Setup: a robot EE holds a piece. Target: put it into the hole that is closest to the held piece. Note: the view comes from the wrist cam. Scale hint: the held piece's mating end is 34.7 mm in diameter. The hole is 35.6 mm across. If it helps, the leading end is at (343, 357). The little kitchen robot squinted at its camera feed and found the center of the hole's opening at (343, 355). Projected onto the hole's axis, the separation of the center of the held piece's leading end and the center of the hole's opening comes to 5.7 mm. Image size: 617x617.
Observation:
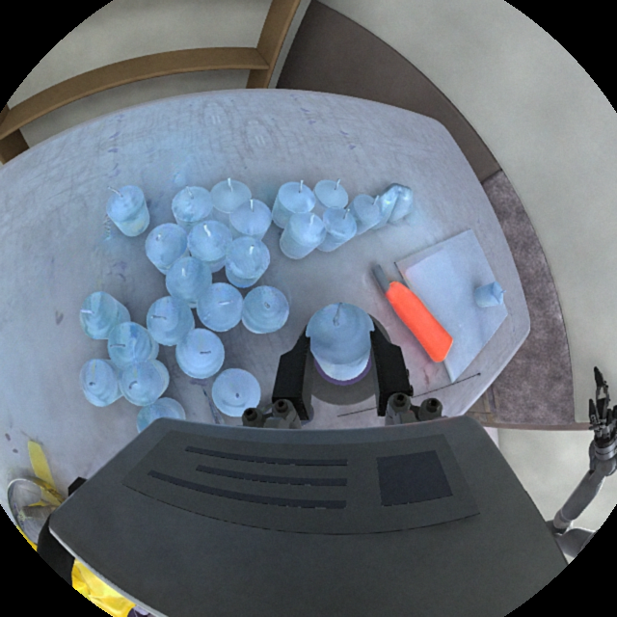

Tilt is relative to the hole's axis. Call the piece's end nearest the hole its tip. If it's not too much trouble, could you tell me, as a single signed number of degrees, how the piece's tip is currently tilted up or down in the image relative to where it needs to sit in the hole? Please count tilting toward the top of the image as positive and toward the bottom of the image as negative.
-14°
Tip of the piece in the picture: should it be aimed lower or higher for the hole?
higher
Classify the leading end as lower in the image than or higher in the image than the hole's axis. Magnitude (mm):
lower, 2.6 mm
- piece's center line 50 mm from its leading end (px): (338, 322)
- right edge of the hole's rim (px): (368, 354)
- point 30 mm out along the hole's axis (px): (340, 348)
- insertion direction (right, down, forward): [0.19, 0.31, 0.93]
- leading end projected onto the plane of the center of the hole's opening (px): (344, 358)
